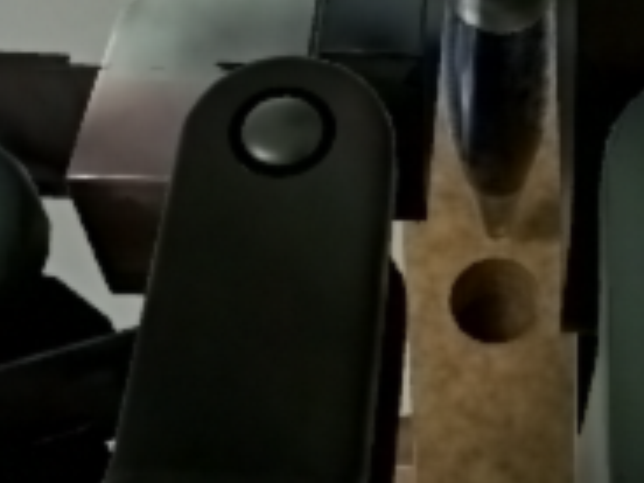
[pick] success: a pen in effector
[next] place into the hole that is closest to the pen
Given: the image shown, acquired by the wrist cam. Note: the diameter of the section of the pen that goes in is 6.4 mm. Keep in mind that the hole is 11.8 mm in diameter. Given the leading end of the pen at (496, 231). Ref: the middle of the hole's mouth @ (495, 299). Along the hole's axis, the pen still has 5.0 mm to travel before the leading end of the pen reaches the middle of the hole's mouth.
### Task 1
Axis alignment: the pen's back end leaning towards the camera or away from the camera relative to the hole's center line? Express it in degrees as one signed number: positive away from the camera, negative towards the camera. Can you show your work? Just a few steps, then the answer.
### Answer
Leading end at (496, 231)
30 mm back along its center line: (497, 107)
If it were straight, that would be at (492, 106)
The difference has a component of 1.0 px towards the camera
At about 7.8 px/mm, that's 1.0 / 7.8 = 0.1 mm
Its back end leans asin(0.1 / 30) = 0° that way
Answer: 0

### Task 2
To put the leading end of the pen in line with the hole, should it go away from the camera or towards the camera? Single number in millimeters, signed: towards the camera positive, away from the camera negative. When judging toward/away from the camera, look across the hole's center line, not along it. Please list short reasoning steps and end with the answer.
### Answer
Leading end at (496, 231), hole at (495, 299)
Gap along the axis ≈ 5.0 mm
Pushed straight in, it lands at (496, 248)
Its miss has a component of 51.0 px away from the camera
Scale that way ≈ 7.13 px/mm
Offset = 51.0 / 7.13 = 7.2 mm
Answer: 7.2

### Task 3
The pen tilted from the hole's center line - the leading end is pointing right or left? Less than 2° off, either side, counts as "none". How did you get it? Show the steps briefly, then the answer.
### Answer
Leading end at (496, 231)
30 mm back along its center line: (497, 107)
If it were straight, that would be at (492, 106)
The difference has a component of 4.9 px right
At about 9.19 px/mm, that's 4.9 / 9.19 = 0.5 mm
Its back end leans asin(0.5 / 30) = 1° that way, so its leading end points left
Answer: none
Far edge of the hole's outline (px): (494, 257)
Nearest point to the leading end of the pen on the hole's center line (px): (494, 283)
